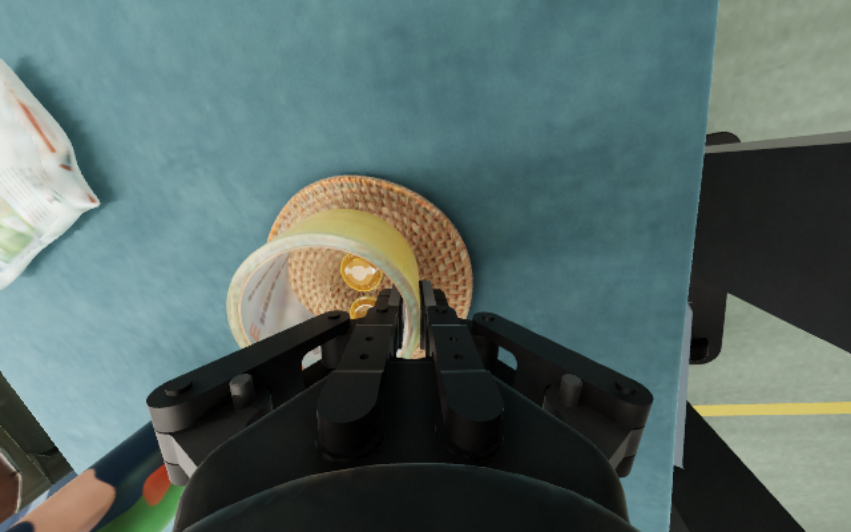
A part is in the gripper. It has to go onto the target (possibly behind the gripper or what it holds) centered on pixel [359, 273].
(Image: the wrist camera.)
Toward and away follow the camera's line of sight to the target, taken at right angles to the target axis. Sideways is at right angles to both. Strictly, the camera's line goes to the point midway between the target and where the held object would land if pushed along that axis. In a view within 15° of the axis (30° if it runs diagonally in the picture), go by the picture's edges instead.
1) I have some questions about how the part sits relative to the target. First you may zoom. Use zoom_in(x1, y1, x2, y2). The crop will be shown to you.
zoom_in(220, 120, 470, 370)
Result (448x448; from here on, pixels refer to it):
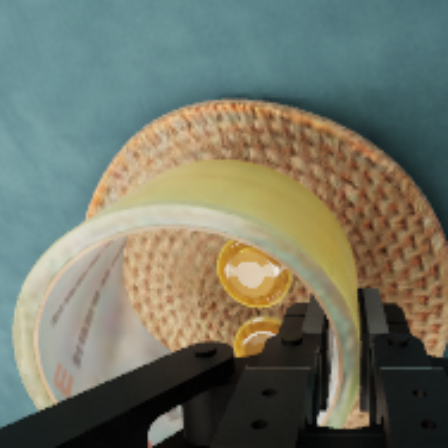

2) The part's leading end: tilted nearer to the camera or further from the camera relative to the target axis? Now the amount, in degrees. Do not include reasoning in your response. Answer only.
further, 8°

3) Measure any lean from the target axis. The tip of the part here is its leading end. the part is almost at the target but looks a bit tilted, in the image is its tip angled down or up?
its tip is angled up.

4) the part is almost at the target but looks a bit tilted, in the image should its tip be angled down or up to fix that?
its tip should be angled down.

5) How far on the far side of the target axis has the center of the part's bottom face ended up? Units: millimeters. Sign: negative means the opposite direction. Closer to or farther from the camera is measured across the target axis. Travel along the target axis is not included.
0.9

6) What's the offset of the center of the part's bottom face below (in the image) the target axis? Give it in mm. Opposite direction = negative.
-1.8

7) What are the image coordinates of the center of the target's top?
[250, 274]

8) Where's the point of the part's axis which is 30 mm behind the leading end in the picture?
[213, 324]

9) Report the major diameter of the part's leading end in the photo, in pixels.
255 px

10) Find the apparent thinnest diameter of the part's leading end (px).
221 px

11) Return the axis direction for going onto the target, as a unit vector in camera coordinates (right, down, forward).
[0.18, -0.32, 0.93]

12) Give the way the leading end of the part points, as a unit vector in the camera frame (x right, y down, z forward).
[-0.05, -0.39, 0.92]

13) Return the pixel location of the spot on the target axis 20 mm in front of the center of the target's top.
[227, 294]

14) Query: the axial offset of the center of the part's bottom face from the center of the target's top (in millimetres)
10.7 mm

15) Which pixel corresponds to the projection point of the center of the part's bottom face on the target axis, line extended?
[238, 285]

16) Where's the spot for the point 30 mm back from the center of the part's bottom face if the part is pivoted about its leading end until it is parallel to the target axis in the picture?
[190, 318]

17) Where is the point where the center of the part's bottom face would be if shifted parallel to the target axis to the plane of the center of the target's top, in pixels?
[245, 272]
